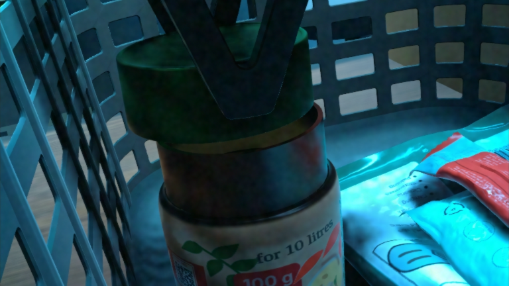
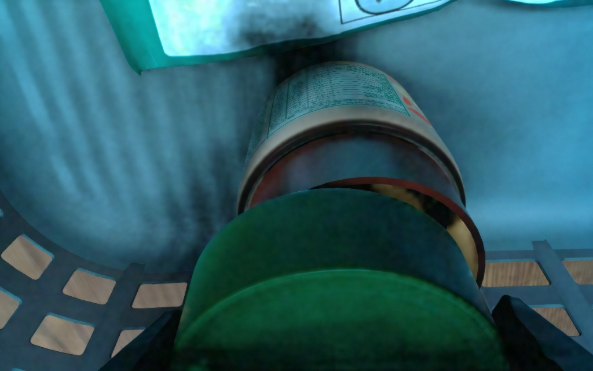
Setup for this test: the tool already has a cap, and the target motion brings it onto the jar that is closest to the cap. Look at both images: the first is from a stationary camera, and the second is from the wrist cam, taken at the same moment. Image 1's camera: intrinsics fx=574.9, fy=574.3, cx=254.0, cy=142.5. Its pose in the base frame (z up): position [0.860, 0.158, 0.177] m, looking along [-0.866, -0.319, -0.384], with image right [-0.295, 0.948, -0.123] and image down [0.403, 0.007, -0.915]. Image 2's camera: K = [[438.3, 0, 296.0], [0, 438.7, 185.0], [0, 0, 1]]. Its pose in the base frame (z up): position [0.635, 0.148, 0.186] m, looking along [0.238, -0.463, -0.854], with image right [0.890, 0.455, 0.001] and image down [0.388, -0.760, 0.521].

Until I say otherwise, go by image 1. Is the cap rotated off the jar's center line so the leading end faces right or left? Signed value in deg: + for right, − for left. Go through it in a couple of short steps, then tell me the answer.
Leading end at (221, 107)
10 mm back along its center line: (217, 81)
If it were straight, that would be at (217, 81)
The difference has a component of 0.4 px right
At about 2.83 px/mm, that's 0.4 / 2.83 = 0.1 mm
Its tail end leans asin(0.1 / 10) = 1° that way, so its leading end points left
=> -1
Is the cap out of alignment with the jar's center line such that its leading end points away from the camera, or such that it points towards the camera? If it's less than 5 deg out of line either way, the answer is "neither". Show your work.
Leading end at (221, 107)
10 mm back along its center line: (217, 81)
If it were straight, that would be at (217, 81)
The difference has a component of 0.0 px away from the camera
At about 0.78 px/mm, that's 0.0 / 0.78 = 0.0 mm
Its tail end leans asin(0.0 / 10) = 0° that way
=> neither
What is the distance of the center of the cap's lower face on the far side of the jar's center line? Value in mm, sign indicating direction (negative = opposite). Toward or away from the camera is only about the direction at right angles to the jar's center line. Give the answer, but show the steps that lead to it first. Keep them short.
Image 1: leading end at (221, 107), jar at (238, 120)
Image 2: leading end at (329, 306), jar at (361, 281)
Let g be the gap along the axis, d the offset away from image 1's camera, and s the offset to the right in image 1
s ≈ -5.5 mm
In image 1 it looks 5.5 mm out along the axis: 0.94 g + 0.34 d = 5.5
In image 2 it looks -8.6 mm across the axis (right is positive): -0.96 d + 0.28 s = -8.6
Solving: g = 3.2 mm, d = 7.4 mm
=> 7.4
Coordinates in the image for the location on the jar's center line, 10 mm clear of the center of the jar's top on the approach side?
(234, 93)
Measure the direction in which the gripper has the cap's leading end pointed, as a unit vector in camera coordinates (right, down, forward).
[0.11, 0.92, 0.38]
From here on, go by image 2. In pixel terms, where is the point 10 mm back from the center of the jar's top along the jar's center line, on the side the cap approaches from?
(366, 313)
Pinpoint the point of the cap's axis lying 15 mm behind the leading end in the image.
(333, 358)
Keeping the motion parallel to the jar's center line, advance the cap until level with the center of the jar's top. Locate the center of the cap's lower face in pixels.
(328, 296)
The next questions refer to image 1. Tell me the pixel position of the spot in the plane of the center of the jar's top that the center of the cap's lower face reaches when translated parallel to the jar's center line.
(222, 116)
